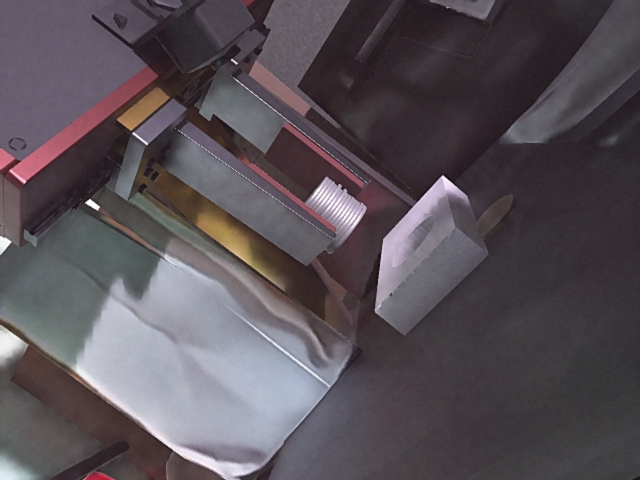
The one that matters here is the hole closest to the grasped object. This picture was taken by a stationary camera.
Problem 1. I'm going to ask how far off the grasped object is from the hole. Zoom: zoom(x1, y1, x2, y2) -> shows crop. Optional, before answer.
zoom(280, 160, 500, 380)
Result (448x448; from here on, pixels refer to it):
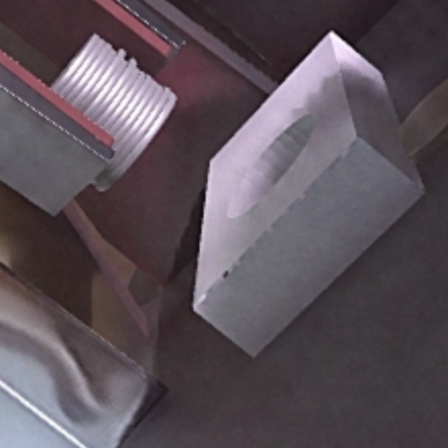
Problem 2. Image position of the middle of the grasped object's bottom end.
x=138, y=143
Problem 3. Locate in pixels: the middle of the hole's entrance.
x=271, y=165
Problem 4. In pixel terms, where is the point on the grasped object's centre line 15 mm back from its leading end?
x=81, y=98
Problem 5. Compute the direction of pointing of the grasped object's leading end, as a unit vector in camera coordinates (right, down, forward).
[0.79, 0.61, 0.09]
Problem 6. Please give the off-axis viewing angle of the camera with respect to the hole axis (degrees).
77
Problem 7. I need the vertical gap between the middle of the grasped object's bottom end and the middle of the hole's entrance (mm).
24.7
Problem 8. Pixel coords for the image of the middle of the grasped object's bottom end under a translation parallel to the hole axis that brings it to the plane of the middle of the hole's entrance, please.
x=230, y=218
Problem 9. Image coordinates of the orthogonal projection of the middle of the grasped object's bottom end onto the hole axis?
x=180, y=90
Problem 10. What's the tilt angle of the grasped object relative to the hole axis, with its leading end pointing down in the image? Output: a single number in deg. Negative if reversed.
-1
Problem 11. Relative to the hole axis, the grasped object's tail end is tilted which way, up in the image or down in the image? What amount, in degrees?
1° down
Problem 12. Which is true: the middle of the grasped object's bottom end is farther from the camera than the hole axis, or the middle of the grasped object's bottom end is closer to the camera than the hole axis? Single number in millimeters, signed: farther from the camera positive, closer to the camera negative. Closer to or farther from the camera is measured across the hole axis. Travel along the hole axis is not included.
-2.5
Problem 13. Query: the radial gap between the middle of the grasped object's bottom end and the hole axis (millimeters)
14.1
